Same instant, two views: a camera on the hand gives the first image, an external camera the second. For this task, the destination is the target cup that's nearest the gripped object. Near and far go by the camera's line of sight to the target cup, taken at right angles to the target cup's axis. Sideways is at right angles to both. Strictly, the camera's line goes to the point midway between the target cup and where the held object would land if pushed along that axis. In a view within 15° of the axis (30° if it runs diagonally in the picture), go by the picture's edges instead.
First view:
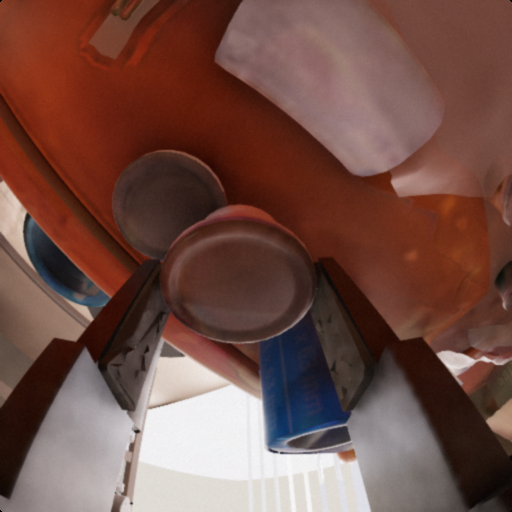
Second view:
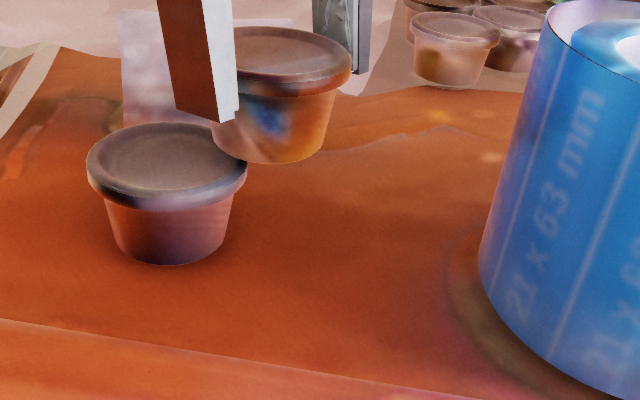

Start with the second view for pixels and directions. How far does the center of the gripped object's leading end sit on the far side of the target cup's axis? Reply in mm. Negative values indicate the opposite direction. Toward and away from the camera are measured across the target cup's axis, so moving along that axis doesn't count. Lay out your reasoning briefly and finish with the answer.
The second view: leading end at (268, 139), target cup at (168, 154)
The first view: leading end at (239, 245), target cup at (165, 213)
Let g be the gap along the axis, d the offset away from the second view's camera, and s the offset to the right in the second view
s ≈ 26.2 mm
In the second view it looks 3.6 mm out along the axis: 0.88 g + 0.48 d - 0.04 s = 3.6
In the first view it looks -5.4 mm out along the axis: 0.49 g - 0.87 d + 0.01 s = -5.4
Solving: g = 1.3 mm, d = 7.3 mm
Answer: 7.3

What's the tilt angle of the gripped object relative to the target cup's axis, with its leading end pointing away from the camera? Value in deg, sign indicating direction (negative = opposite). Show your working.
Leading end at (268, 139)
20 mm back along its center line: (271, 70)
If it were straight, that would be at (272, 71)
The difference has a component of 0.5 px away from the camera
At about 1.45 px/mm, that's 0.5 / 1.45 = 0.3 mm
Its tail end leans asin(0.3 / 20) = 1° that way, so its leading end points towards the camera
Answer: -1

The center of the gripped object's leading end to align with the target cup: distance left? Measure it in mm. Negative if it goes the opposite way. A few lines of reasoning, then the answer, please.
Leading end at (268, 139), target cup at (168, 154)
Gap along the axis ≈ 1.3 mm
Pushed straight on, it lands at (267, 144)
Its miss has a component of 98.8 px right
Scale that way ≈ 3.77 px/mm
Offset = 98.8 / 3.77 = 26.2 mm
Answer: 26.2

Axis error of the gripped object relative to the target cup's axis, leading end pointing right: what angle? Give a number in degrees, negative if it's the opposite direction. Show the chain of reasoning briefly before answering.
Leading end at (268, 139)
20 mm back along its center line: (271, 70)
If it were straight, that would be at (272, 71)
The difference has a component of 0.9 px left
At about 3.86 px/mm, that's 0.9 / 3.86 = 0.2 mm
Its tail end leans asin(0.2 / 20) = 1° that way, so its leading end points right
Answer: 1
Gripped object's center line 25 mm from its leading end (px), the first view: (237, 294)
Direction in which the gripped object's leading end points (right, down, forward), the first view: [-0.04, -0.54, 0.84]
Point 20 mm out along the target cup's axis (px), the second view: (166, 82)
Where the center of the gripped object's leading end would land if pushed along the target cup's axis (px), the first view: (239, 243)

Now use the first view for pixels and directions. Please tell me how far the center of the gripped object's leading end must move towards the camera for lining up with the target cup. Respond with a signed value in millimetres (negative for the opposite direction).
2.0

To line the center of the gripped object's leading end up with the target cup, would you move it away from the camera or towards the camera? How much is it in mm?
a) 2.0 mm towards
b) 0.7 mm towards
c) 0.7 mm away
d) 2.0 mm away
a
